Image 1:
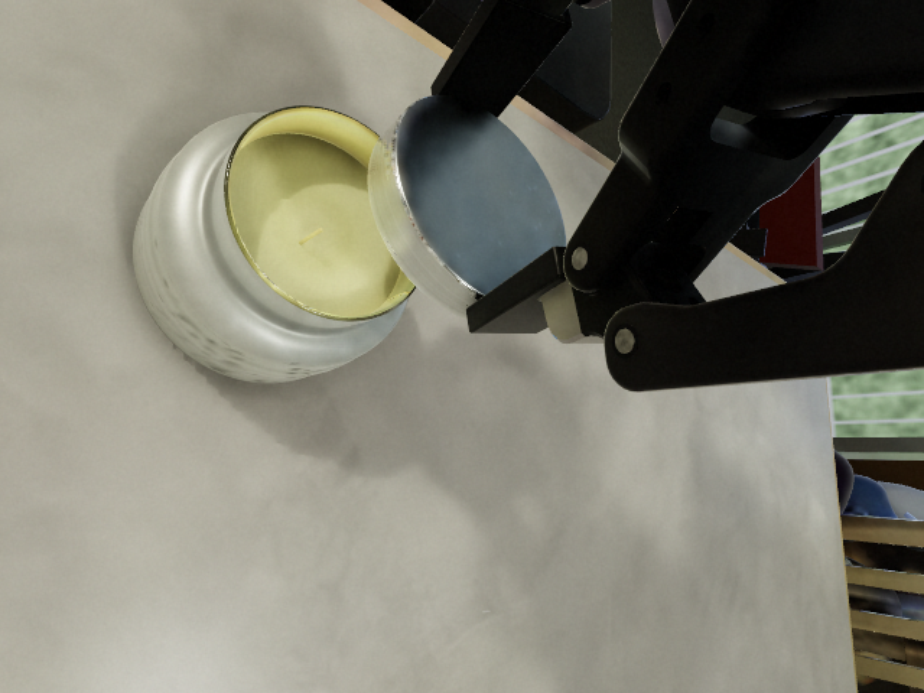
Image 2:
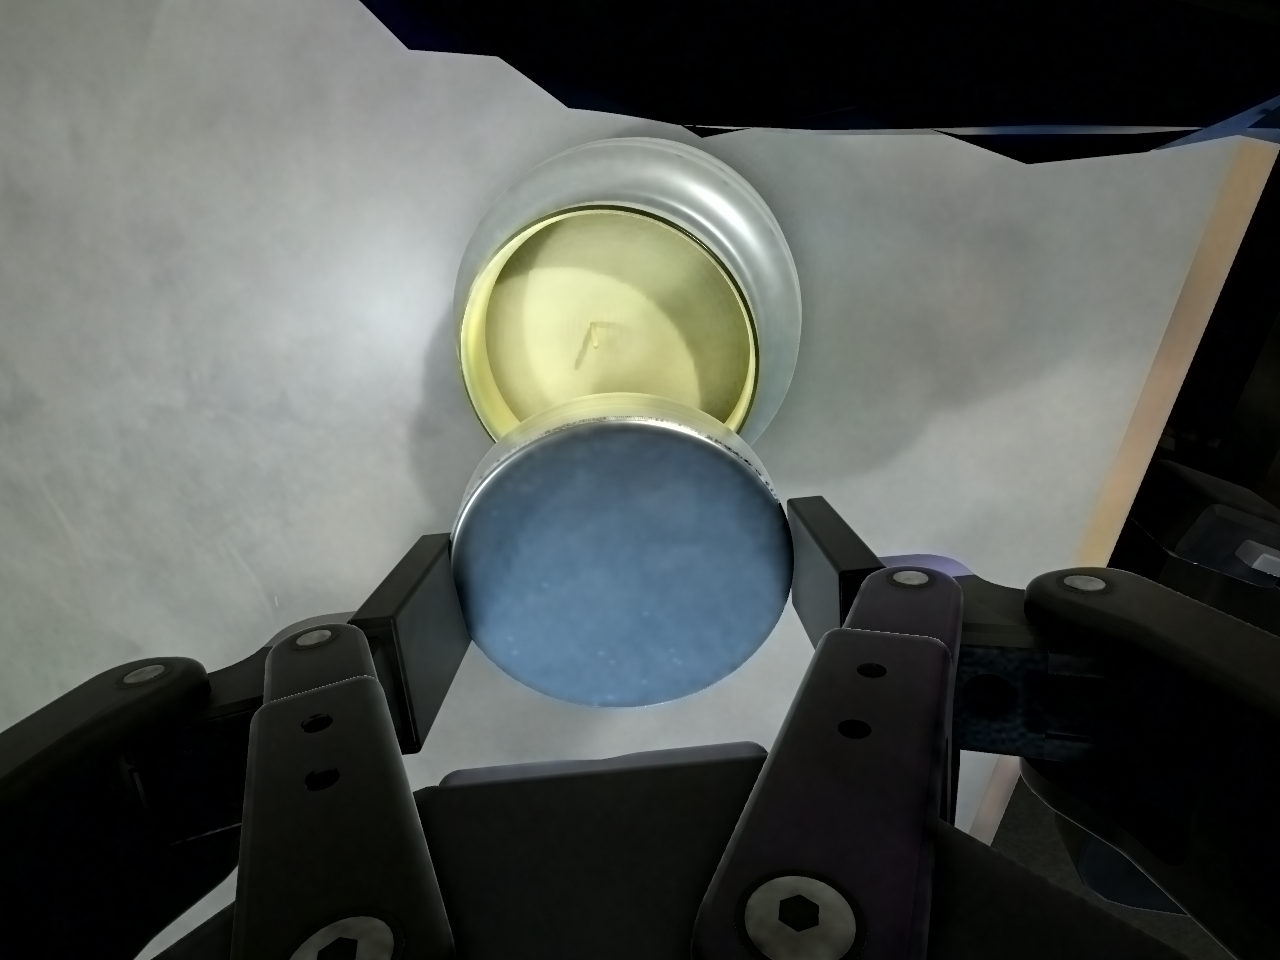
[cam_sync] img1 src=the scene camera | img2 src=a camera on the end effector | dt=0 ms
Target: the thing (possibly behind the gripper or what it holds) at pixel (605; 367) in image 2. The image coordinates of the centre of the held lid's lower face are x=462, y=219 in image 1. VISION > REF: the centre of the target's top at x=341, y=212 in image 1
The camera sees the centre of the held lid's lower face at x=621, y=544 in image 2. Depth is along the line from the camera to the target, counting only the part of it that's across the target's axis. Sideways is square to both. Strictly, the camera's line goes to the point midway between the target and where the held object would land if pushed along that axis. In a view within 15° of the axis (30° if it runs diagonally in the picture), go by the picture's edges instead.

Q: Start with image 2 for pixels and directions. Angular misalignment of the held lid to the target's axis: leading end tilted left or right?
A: Left
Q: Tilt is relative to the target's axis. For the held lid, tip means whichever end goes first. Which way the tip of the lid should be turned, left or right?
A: It should be turned to the right.
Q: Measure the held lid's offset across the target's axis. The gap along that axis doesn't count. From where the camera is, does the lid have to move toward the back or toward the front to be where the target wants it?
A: front
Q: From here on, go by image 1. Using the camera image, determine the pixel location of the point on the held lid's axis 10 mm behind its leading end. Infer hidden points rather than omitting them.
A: x=485, y=203
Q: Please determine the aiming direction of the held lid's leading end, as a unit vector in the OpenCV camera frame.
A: [-0.64, 0.29, 0.71]
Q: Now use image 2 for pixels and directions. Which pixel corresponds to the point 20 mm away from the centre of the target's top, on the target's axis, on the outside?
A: x=586, y=400
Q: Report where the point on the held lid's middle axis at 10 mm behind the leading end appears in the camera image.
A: x=622, y=572
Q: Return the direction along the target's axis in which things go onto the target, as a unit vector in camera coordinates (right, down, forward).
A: [0.12, -0.42, 0.90]
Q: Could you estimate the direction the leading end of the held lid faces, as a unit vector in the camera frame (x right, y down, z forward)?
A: [-0.04, -0.44, 0.90]
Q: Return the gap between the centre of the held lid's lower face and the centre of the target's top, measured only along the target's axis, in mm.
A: 11 mm
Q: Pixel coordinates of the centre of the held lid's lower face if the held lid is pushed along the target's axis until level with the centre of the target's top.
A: x=628, y=518
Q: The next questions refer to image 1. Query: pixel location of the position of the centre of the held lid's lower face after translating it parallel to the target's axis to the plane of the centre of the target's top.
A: x=440, y=231
